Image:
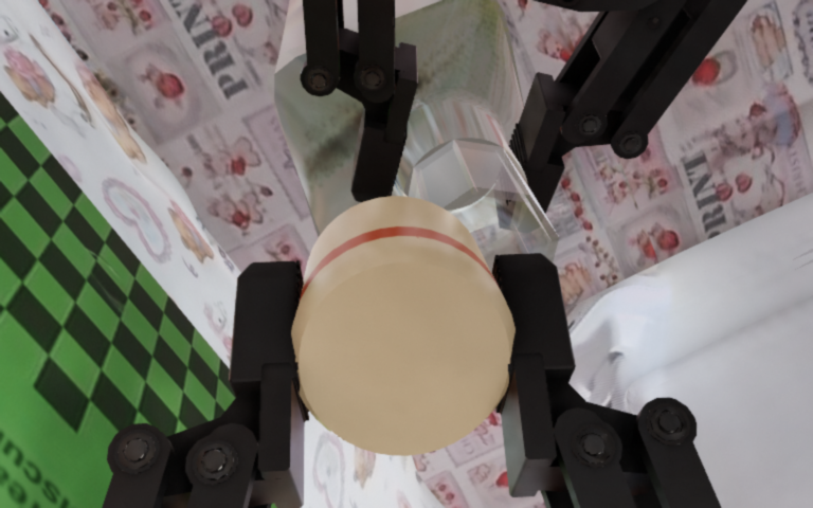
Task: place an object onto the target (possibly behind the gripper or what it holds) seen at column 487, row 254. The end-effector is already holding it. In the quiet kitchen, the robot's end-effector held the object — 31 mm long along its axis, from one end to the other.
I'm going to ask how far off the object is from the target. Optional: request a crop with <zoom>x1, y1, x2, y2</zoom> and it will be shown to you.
<zoom>150, 38, 620, 508</zoom>
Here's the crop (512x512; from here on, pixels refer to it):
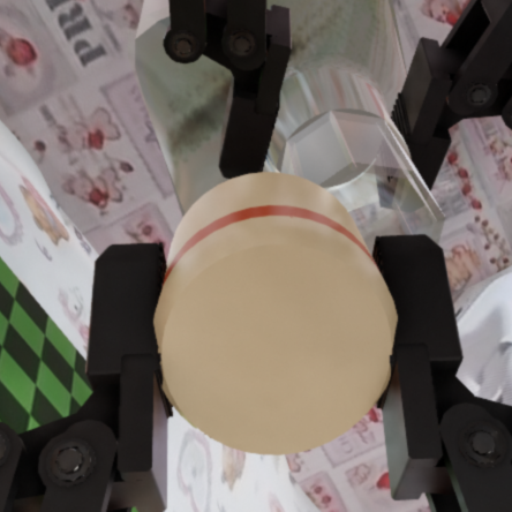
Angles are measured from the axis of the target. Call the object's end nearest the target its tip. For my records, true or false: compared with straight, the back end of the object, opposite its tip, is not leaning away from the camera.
True
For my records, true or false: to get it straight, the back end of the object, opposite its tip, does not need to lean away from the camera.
False
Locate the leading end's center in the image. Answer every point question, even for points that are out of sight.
[266, 267]
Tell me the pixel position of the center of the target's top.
[367, 235]
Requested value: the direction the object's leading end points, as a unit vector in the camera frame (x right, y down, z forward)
[-0.05, -0.30, 0.95]
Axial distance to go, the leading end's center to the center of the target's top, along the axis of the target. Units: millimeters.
3.4 mm
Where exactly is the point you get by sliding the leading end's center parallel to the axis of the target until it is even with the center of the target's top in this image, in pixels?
[265, 258]
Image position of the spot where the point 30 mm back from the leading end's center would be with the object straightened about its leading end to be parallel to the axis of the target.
[281, 372]
